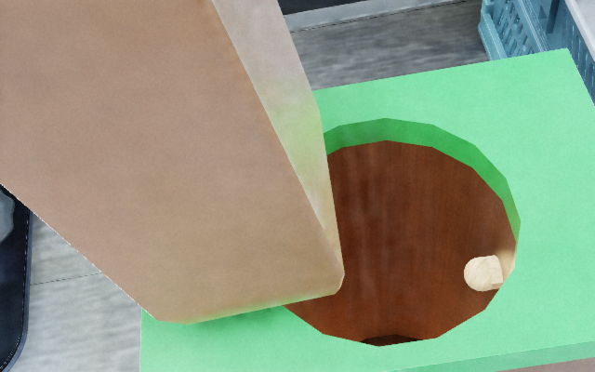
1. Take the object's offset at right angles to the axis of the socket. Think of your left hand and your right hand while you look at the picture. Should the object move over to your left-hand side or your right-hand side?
It should move over to the right-hand side.
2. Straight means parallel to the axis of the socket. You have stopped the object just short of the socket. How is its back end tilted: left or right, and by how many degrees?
Left, 8°
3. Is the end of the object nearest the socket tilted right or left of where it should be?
right
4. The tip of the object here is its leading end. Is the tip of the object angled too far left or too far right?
Too far right
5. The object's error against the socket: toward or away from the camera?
Toward
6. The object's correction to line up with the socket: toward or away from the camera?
Away
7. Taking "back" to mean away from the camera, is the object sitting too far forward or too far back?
too far forward
